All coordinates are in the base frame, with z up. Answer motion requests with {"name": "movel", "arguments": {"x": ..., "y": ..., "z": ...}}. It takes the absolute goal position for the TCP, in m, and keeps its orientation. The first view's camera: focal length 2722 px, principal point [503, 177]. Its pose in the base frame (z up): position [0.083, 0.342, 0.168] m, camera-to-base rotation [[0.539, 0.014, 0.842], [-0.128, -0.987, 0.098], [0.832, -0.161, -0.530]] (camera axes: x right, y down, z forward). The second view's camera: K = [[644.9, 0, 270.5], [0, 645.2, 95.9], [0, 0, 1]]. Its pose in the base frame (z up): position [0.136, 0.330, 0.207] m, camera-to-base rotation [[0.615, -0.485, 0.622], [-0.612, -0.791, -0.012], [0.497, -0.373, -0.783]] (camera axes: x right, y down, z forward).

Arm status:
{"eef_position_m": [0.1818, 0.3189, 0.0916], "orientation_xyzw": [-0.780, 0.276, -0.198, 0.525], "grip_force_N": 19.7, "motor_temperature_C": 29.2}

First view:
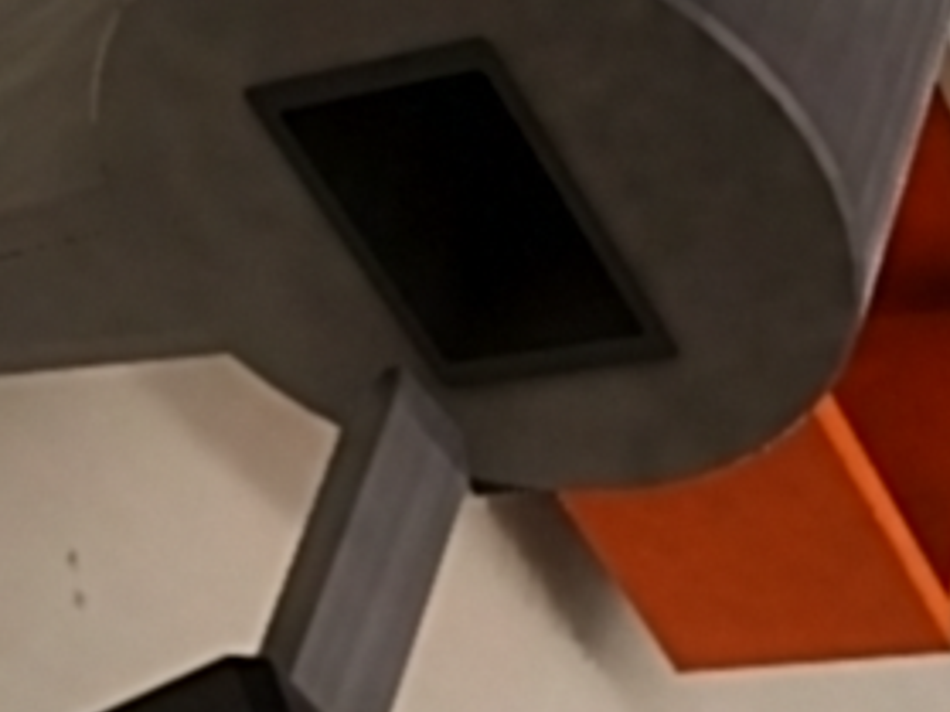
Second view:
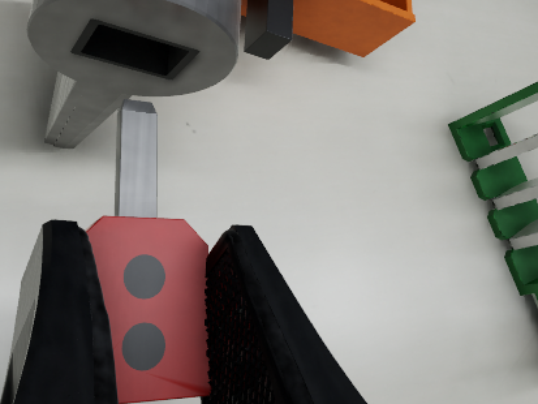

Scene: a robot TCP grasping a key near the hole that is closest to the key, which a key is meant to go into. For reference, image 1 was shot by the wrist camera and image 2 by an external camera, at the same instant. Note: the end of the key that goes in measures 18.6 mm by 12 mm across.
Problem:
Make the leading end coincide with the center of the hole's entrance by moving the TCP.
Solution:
{"name": "movel", "arguments": {"x": 0.1895, "y": 0.3285, "z": 0.0904}}
